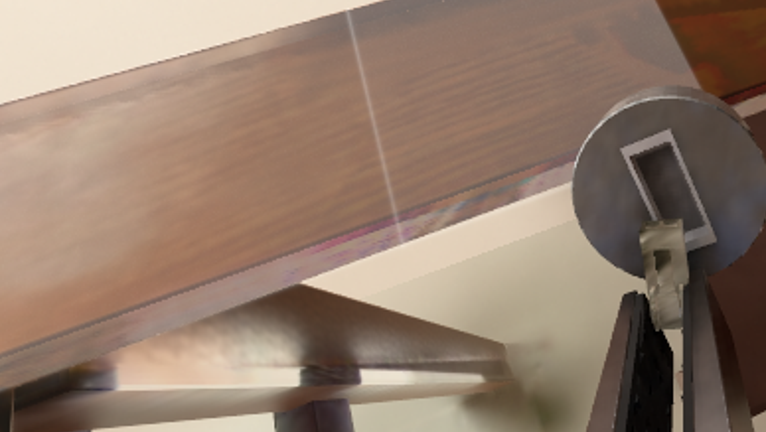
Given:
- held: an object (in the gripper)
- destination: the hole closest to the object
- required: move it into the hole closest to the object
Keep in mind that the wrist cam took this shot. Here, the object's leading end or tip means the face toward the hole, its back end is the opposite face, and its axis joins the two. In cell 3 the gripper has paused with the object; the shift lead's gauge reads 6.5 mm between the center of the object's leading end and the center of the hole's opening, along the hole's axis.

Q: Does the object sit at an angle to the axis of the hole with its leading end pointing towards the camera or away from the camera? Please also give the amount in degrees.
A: 5° away
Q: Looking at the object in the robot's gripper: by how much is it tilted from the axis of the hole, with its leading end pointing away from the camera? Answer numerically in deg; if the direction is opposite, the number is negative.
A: 5
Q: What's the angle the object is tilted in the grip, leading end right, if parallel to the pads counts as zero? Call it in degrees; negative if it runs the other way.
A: 0
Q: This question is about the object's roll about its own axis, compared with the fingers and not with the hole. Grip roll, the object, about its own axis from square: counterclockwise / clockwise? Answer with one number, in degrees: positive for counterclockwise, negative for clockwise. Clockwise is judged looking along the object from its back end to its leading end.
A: -15
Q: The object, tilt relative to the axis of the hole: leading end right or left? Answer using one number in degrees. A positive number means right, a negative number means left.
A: 2
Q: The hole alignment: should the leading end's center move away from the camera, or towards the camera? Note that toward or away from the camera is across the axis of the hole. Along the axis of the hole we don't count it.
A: towards
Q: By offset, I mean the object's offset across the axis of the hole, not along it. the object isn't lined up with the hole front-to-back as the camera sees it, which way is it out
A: back, away from the camera
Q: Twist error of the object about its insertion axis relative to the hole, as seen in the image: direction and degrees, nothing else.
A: clockwise 15°
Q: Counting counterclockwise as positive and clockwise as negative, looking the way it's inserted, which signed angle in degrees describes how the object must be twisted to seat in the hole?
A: 15°
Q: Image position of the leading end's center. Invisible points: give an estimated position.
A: [668, 267]
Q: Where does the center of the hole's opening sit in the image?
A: [669, 196]
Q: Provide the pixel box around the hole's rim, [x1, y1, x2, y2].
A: [628, 140, 709, 247]
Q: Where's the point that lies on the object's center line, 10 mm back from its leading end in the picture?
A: [665, 284]
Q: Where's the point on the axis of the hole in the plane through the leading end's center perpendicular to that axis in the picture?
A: [669, 204]
